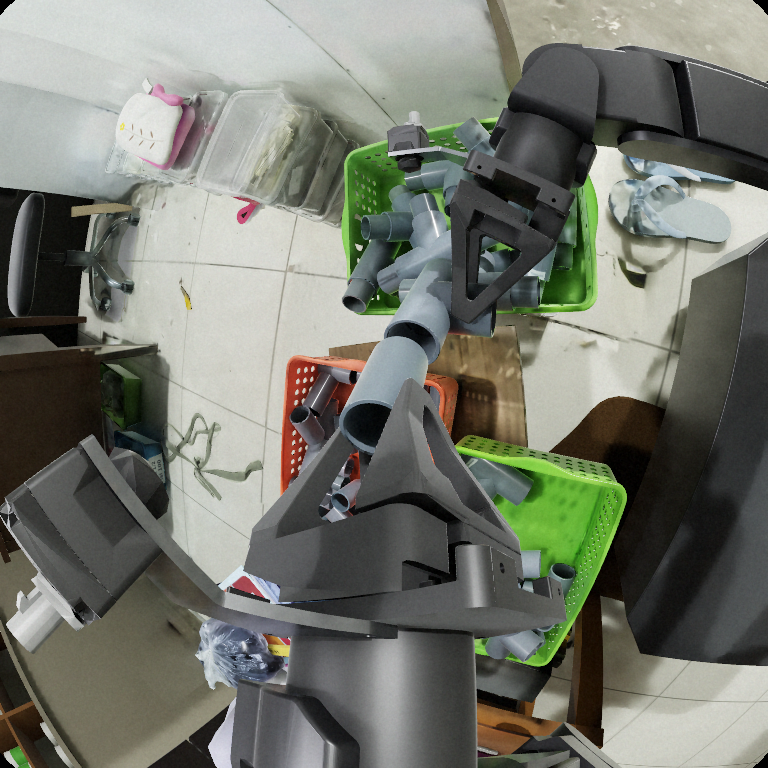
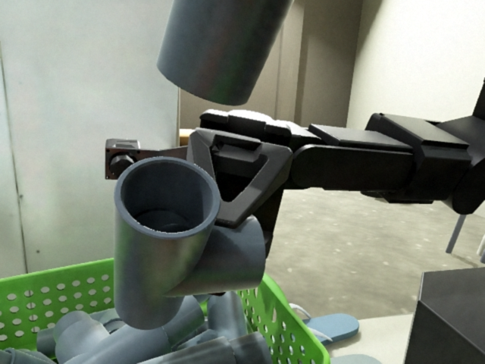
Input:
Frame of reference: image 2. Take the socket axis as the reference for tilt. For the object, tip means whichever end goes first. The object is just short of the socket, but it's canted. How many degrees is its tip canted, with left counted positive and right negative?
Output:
+7°

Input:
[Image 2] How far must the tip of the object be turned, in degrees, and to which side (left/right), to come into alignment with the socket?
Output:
7 degrees, right

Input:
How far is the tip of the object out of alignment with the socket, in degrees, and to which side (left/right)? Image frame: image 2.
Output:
7 degrees, left

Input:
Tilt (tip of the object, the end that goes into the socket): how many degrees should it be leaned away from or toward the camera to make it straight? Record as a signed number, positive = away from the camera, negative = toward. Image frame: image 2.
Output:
12°

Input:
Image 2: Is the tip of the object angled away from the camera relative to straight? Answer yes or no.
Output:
no

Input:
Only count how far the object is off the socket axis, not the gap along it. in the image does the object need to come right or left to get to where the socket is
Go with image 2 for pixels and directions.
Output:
left

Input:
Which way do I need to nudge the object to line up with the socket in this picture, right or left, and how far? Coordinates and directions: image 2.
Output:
Left, 2.9 mm

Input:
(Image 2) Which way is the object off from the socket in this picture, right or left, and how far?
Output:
Right, 2.9 mm

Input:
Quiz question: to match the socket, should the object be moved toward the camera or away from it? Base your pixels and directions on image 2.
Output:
Toward it
